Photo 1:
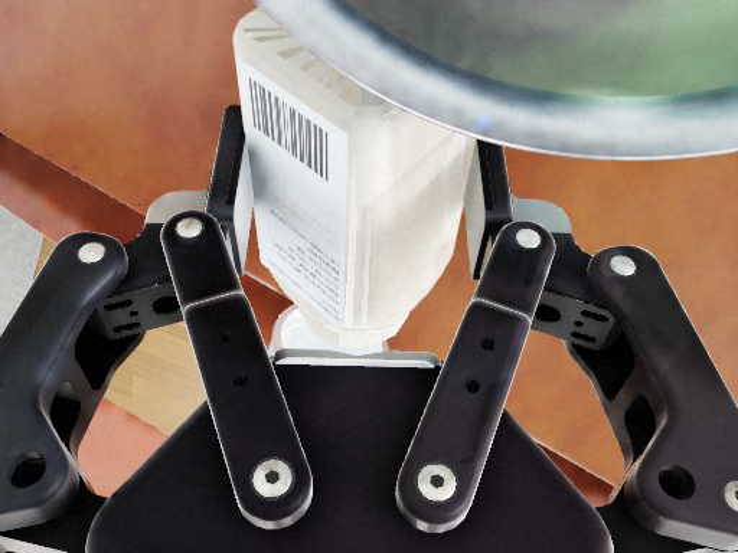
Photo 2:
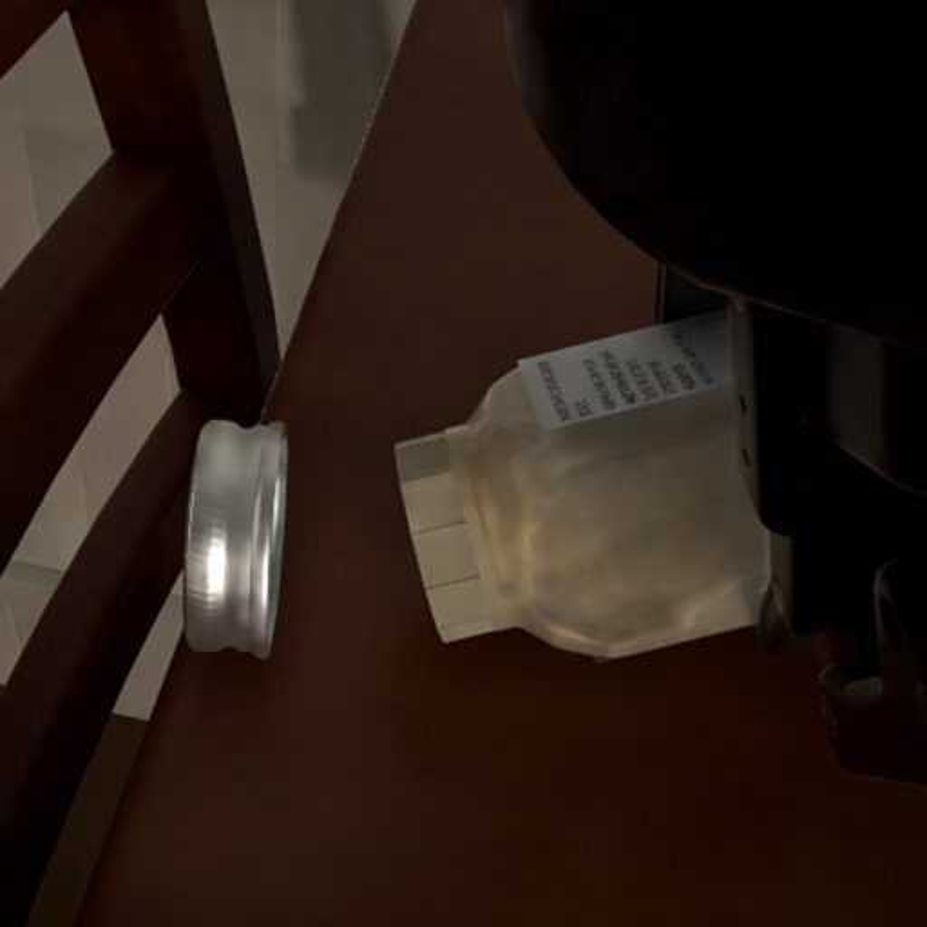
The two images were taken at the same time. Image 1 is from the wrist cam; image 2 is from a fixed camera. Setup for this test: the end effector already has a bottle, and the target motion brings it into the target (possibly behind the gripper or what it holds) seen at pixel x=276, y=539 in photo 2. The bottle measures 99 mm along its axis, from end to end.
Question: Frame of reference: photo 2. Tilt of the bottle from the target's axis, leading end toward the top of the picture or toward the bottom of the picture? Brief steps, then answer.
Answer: Leading end at (419, 542)
50 mm back along its center line: (702, 471)
If it were straight, that would be at (705, 560)
The difference has a component of 88.1 px toward the top of the picture
At about 5.8 px/mm, that's 88.1 / 5.8 = 15.2 mm
Its rear end leans asin(15.2 / 50) = 18° that way, so its leading end points toward the bottom of the picture
Answer: Down
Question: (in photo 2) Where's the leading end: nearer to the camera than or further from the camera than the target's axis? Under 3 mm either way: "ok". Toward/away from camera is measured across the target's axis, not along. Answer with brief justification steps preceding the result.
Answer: Photo 2: leading end at (419, 542), target at (276, 539)
Photo 1: leading end at (354, 300), target at (332, 342)
Let g be the gap along the axis, d the offset away from photo 2's camera, and s the offset downward in photo 2
s ≈ -1.1 mm
In photo 2 it looks 24.2 mm out along the axis: 1.0 g + 0.06 d = 24.2
In photo 1 it looks 1.4 mm across the axis (right is positive): -0.57 d + 0.82 s = 1.4
Solving: g = 24.4 mm, d = -4.0 mm
Answer: Nearer
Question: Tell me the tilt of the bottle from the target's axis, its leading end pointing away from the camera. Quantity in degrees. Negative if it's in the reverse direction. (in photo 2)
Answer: 6
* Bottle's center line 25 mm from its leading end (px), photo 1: (356, 250)
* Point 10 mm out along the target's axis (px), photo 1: (340, 322)
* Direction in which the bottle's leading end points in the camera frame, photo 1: [-0.04, 0.60, 0.80]
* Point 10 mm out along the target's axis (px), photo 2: (334, 543)
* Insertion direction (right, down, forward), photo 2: [-1.00, -0.07, -0.07]
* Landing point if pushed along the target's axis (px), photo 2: (276, 533)
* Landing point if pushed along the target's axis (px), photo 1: (333, 351)
